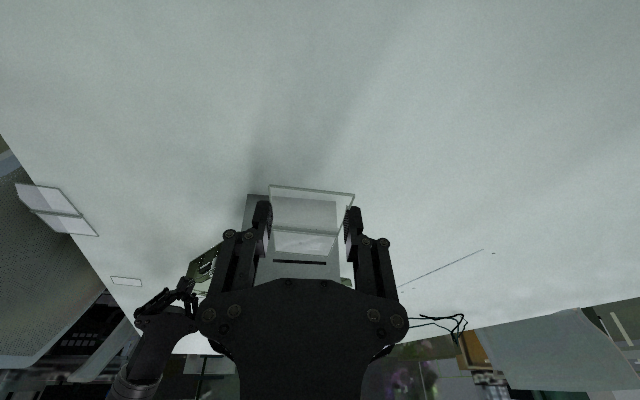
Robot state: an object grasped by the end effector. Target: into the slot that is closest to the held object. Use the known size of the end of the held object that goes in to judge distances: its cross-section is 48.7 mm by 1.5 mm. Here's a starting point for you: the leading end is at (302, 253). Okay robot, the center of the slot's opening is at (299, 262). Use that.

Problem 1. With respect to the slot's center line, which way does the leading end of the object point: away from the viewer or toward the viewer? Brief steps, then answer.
If it were straight, the object would be seen about 24° from end-on
It's seen about 19° from end-on
Its rear end leans 24 - 19 = 5° toward the viewer, so its leading end points away from the viewer
Final answer: Away

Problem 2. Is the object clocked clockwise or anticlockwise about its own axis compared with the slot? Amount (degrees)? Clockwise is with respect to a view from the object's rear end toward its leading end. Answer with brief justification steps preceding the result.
Across its leading end, its midline runs from (275, 251) to (328, 256)
Matched to the slot, that would run from (274, 252) to (328, 254)
So it's rolled about 4° clockwise
Final answer: Clockwise, 4°

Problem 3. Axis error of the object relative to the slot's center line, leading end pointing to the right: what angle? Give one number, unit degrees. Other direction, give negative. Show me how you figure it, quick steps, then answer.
Leading end at (302, 253)
50 mm back along its center line: (305, 232)
If it were straight, that would be at (309, 227)
The difference has a component of 2.5 px to the left
At about 1.34 px/mm, that's 2.5 / 1.34 = 1.9 mm
Its rear end leans asin(1.9 / 50) = 2° that way, so its leading end points to the right
Final answer: 2

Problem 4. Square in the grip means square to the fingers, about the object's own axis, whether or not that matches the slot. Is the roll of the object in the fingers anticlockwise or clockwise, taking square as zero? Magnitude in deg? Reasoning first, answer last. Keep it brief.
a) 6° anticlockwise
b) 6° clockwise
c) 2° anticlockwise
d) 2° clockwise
Across its leading end, its midline runs from (275, 251) to (328, 256)
Square in the fingers, that would run from (274, 252) to (328, 255)
So it's rolled about 2° clockwise
Final answer: d

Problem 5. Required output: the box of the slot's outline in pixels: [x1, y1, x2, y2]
[272, 259, 326, 264]

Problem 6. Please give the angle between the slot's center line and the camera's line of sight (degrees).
22°

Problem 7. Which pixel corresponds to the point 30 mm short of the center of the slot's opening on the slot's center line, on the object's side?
(303, 248)

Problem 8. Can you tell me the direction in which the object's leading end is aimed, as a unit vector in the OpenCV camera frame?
[-0.11, 0.50, 0.86]

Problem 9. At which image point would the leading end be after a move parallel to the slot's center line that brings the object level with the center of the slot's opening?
(300, 259)
